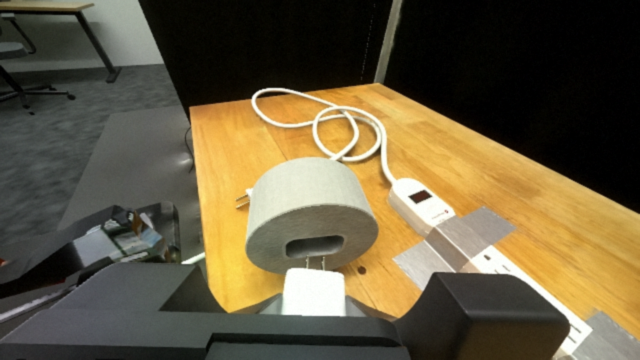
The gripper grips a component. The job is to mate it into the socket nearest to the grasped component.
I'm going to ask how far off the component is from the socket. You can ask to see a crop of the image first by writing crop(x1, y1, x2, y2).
crop(270, 200, 380, 310)
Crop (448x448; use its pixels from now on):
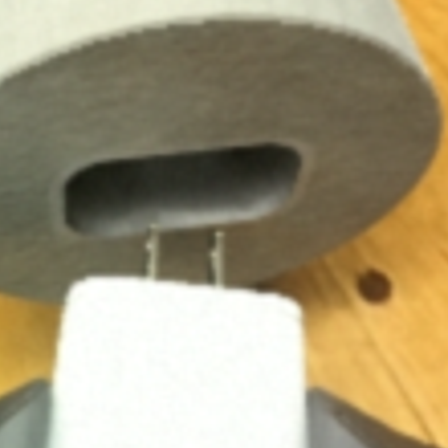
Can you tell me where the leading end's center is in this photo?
[184, 228]
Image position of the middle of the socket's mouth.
[183, 192]
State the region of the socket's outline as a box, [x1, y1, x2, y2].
[63, 144, 300, 236]
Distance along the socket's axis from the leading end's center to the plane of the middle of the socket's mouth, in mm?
1.3 mm
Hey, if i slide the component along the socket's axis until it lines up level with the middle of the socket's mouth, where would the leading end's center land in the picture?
[183, 222]
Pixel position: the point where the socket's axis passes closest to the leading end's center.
[184, 198]
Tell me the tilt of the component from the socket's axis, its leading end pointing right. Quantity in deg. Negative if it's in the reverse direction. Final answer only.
11
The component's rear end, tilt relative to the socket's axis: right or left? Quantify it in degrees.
11° left
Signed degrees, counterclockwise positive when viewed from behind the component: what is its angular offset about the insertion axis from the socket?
-8
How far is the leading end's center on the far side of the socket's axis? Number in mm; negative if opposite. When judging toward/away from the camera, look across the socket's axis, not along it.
12.1
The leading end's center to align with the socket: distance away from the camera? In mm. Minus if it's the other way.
-12.1
